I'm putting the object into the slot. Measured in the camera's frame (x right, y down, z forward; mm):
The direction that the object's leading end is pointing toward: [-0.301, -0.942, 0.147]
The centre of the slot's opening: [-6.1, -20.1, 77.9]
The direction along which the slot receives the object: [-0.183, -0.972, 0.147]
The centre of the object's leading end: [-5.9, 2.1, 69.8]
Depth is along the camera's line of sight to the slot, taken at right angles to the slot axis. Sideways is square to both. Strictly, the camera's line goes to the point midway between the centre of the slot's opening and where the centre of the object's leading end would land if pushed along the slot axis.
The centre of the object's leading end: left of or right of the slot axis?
left
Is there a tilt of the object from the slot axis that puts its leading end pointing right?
no
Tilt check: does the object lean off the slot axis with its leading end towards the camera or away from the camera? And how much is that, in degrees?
0°
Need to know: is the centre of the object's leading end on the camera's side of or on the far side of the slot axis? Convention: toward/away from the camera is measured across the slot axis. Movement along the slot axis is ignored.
camera's side
